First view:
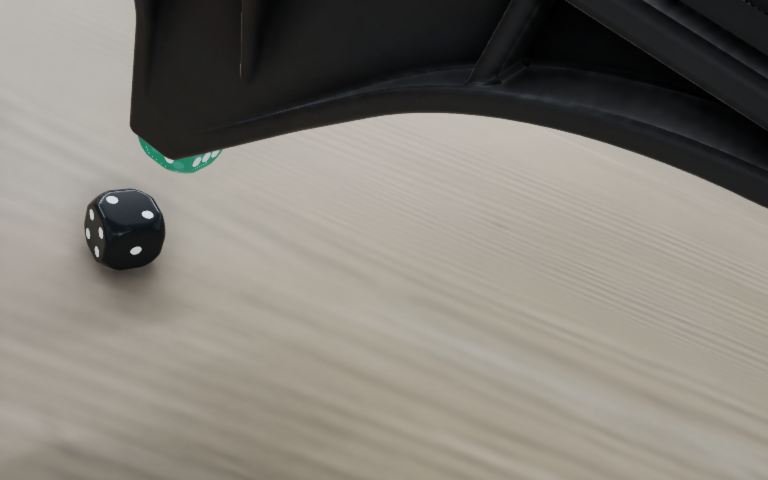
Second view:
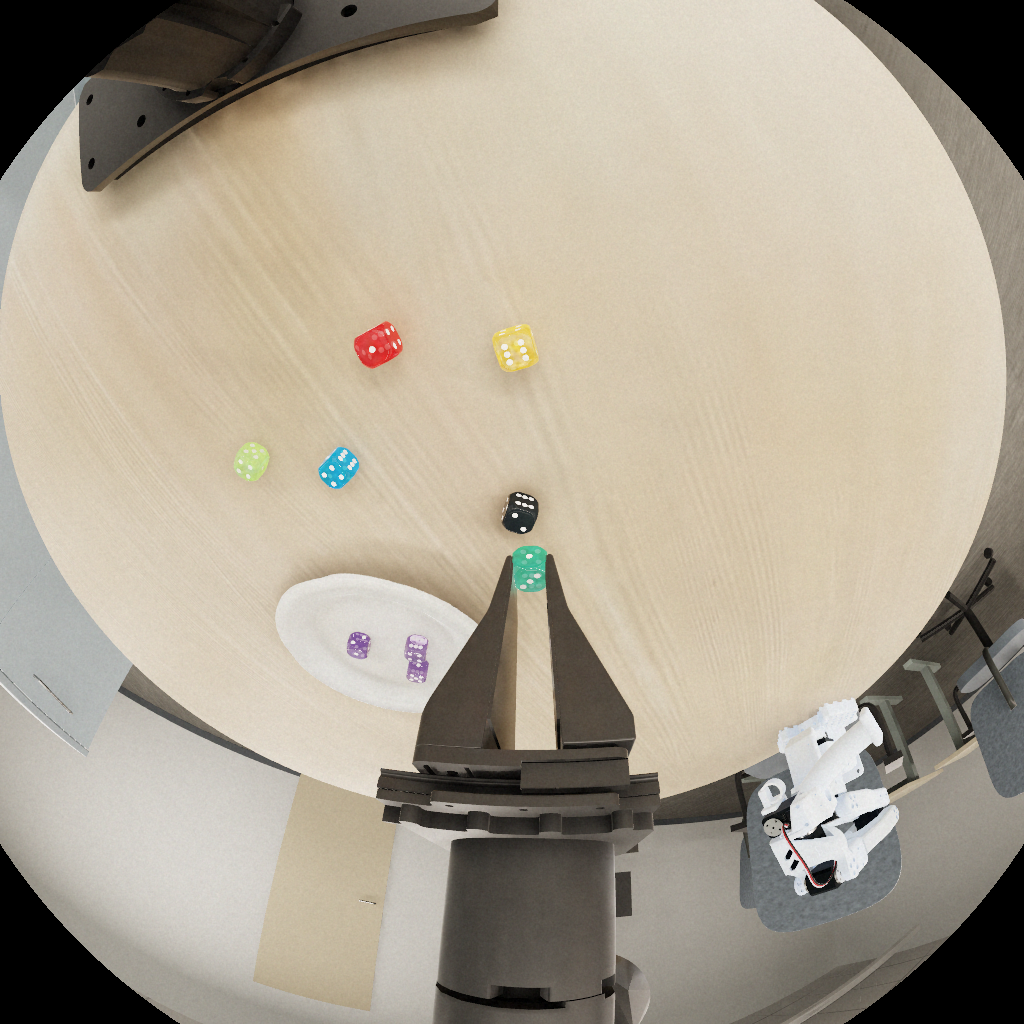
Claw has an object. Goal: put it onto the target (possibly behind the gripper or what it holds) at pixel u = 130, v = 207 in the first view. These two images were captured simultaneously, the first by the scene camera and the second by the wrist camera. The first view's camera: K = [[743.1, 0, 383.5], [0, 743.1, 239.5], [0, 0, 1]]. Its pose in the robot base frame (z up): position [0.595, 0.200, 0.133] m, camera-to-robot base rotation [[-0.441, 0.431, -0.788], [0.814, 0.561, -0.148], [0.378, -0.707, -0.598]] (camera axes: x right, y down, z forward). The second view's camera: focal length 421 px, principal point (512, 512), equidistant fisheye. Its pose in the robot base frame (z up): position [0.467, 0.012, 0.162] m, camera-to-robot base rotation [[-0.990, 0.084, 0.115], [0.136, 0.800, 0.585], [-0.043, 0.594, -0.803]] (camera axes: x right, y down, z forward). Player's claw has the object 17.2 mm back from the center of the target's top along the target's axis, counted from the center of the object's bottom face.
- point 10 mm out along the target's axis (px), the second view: (518, 537)
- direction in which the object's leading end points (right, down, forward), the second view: [0.06, -0.60, 0.79]
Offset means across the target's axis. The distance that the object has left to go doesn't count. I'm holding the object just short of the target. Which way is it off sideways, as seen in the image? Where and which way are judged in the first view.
Right.
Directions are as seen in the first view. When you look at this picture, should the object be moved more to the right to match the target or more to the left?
left
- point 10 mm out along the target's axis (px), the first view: (137, 173)
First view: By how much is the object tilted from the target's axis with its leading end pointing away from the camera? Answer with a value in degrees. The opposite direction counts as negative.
1
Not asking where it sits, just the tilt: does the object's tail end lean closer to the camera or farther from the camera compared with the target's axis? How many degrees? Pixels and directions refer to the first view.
1 degree closer
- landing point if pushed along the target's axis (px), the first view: (161, 211)
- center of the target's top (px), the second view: (519, 522)
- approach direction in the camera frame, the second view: [0.04, -0.59, 0.80]
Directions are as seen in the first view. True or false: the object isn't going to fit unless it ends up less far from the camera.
True
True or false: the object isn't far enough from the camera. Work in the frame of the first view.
False
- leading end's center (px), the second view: (530, 556)
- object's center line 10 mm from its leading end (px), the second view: (530, 574)
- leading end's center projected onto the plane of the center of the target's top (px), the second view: (531, 530)
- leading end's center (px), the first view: (177, 153)
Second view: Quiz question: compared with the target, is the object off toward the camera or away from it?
Away from it
